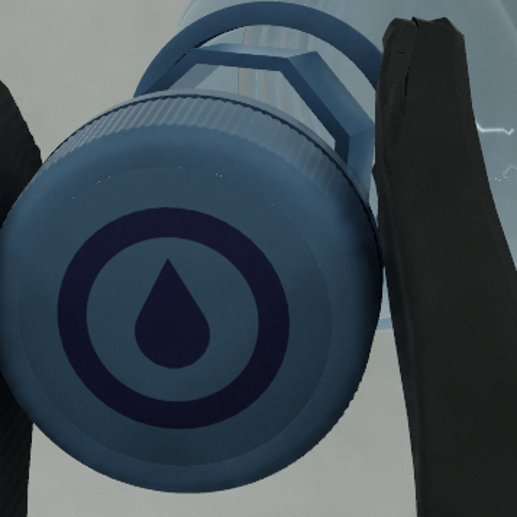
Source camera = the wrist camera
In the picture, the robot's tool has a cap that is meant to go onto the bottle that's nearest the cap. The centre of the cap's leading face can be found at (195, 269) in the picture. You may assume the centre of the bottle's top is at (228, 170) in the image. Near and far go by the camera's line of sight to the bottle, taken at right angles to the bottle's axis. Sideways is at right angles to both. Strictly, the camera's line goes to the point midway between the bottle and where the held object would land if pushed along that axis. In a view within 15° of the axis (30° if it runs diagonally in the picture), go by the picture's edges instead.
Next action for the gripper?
Tilt the cap's tail end 11 deg up in the image and 9 deg farther from the camera, pivoting on its leading end. Shift the cap 7.0 mm up in the image and 3.5 mm farther from the camera. Then slide it straight on.
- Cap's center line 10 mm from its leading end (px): (178, 307)
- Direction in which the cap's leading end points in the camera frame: [0.23, -0.30, 0.92]
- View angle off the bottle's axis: 21 deg
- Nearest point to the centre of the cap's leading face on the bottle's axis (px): (128, 209)
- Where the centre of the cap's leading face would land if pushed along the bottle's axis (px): (288, 221)
